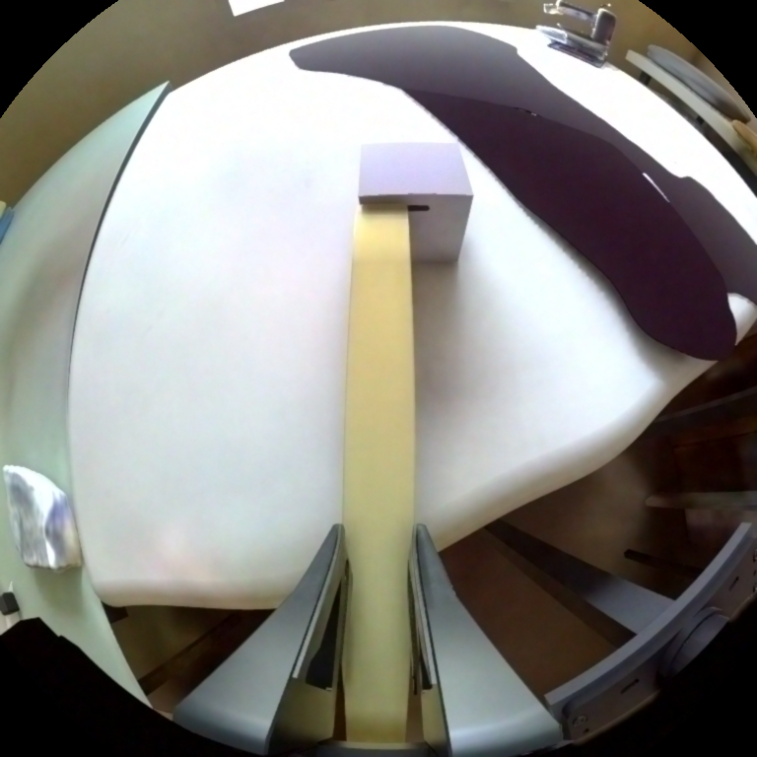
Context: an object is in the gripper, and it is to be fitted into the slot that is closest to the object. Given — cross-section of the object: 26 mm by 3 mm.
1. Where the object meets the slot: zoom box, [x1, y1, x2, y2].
[280, 160, 490, 370]
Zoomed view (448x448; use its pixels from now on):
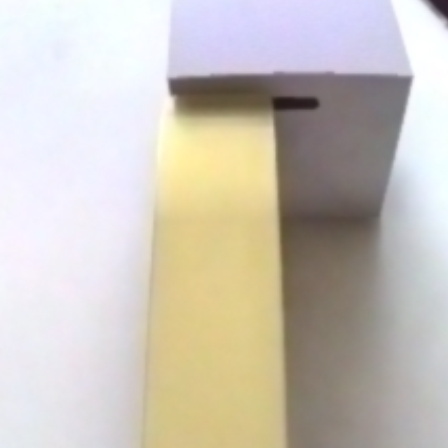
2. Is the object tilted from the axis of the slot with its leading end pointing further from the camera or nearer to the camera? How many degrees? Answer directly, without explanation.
0°
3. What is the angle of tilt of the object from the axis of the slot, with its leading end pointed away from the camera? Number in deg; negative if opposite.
0
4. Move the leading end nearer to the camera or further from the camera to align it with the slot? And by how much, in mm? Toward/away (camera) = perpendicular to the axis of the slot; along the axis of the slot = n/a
3 mm further
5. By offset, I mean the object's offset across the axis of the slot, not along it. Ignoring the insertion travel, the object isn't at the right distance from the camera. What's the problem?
It's too close to the camera.
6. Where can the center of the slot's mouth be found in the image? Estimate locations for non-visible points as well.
(262, 104)
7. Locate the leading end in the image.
(217, 98)
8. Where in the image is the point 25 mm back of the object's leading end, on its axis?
(216, 174)
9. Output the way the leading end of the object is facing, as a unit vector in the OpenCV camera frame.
[0.01, -0.96, 0.27]
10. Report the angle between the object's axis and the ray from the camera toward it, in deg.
43
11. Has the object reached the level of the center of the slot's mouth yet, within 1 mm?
yes
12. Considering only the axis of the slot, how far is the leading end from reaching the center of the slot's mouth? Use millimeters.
1 mm
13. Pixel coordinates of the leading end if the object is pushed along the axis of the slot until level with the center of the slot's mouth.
(217, 96)
